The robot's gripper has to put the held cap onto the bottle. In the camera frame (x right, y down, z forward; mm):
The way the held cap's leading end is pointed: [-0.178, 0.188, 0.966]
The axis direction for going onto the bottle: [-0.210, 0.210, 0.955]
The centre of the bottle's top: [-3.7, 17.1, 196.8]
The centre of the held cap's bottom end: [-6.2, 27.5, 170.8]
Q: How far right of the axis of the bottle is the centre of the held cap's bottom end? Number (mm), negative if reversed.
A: -7.3
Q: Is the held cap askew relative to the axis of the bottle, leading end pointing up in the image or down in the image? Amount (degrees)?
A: up, 1 degree
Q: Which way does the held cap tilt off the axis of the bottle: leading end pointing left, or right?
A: right
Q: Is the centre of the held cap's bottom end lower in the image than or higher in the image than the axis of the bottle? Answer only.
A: lower
